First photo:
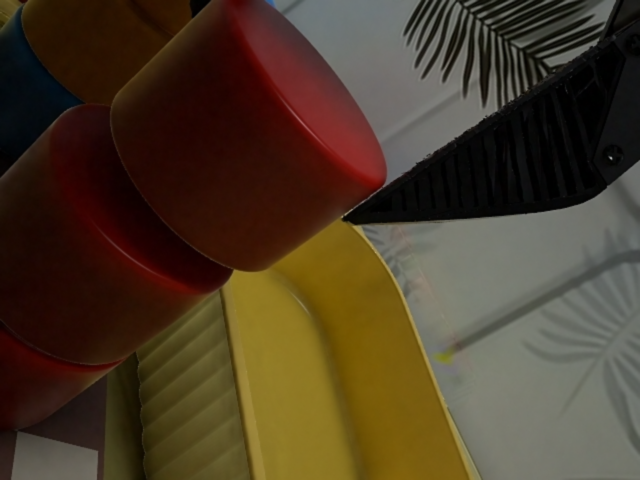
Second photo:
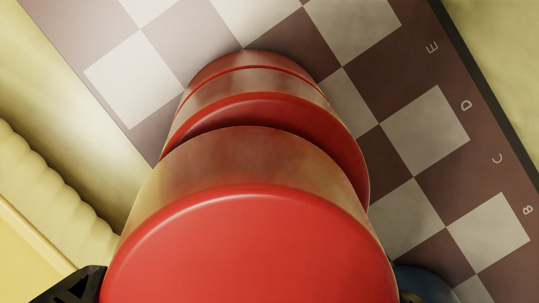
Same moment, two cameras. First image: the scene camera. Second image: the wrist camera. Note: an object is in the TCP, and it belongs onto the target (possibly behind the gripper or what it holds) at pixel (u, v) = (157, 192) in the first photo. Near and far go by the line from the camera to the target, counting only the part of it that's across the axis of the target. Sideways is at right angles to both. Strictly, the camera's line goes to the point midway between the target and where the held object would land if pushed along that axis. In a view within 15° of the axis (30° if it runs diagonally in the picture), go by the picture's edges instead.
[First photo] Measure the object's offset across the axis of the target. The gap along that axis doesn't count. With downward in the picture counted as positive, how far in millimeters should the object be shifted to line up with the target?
-4.4 mm
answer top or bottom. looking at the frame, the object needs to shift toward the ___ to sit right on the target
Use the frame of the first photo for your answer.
top
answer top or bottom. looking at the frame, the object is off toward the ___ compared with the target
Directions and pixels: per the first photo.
bottom
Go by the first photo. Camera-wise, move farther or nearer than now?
Nearer
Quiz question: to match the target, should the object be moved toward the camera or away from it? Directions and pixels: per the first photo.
Toward it
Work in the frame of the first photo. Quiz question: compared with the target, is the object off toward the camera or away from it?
Away from it
